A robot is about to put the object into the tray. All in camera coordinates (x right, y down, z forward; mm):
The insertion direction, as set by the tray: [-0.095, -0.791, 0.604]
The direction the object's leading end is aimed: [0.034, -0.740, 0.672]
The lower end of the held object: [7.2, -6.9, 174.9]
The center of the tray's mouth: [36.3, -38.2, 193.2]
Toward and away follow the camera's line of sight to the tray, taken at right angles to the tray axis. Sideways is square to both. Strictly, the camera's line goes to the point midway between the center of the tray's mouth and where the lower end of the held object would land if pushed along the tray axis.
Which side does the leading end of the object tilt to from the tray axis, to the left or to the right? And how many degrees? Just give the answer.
6° right

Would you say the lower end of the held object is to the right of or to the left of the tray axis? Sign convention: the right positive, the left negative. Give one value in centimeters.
-3.2

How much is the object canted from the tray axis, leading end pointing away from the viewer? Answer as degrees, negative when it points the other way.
7
